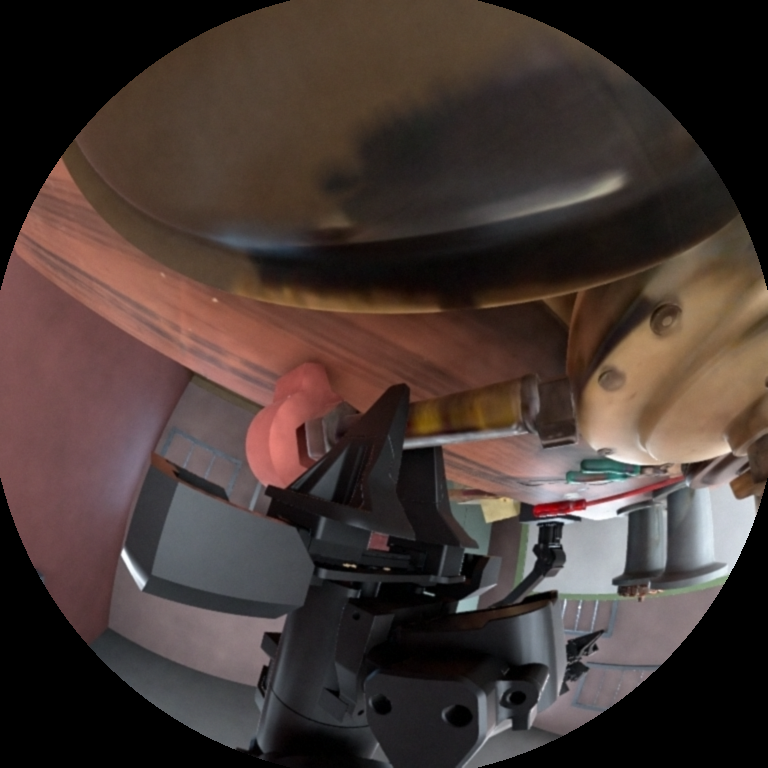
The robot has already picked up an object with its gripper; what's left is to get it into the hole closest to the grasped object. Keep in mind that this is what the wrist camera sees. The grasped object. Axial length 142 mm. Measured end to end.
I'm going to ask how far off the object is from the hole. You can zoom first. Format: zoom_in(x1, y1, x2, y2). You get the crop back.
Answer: zoom_in(250, 330, 630, 710)
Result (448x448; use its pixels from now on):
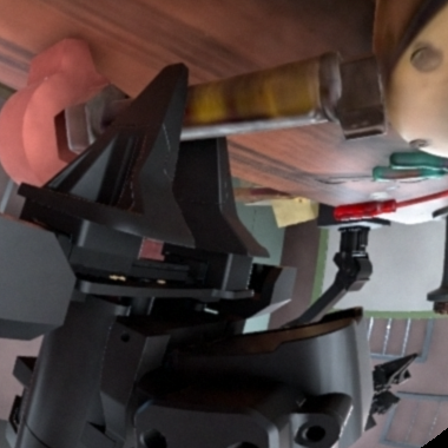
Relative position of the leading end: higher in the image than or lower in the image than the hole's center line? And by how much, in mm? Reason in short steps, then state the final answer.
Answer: Leading end at (93, 126), hole at (86, 134)
Gap along the axis ≈ 4.0 mm
Pushed straight in, it lands at (89, 127)
Its miss has a component of 7.2 px toward the top of the picture
Scale that way ≈ 1.77 px/mm
Offset = 7.2 / 1.77 = 4.1 mm
=> Higher, 4.1 mm
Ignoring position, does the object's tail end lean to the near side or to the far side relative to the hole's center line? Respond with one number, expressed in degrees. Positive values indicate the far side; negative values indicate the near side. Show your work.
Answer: Leading end at (93, 126)
50 mm back along its center line: (163, 117)
If it were straight, that would be at (157, 116)
The difference has a component of 5.4 px to the far side
At about 1.54 px/mm, that's 5.4 / 1.54 = 3.5 mm
Its tail end leans asin(3.5 / 50) = 4° that way, so its leading end points to the near side
=> 4
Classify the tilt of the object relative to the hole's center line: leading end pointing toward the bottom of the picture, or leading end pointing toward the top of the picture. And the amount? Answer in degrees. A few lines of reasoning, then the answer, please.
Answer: Leading end at (93, 126)
50 mm back along its center line: (163, 117)
If it were straight, that would be at (157, 116)
The difference has a component of 1.1 px toward the bottom of the picture
At about 2.24 px/mm, that's 1.1 / 2.24 = 0.5 mm
Its tail end leans asin(0.5 / 50) = 1° that way, so its leading end points toward the top of the picture
=> Up, 1°
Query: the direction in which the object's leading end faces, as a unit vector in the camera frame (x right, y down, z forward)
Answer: [-0.76, 0.22, 0.61]
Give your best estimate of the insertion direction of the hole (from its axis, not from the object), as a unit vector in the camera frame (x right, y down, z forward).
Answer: [-0.71, 0.23, 0.66]
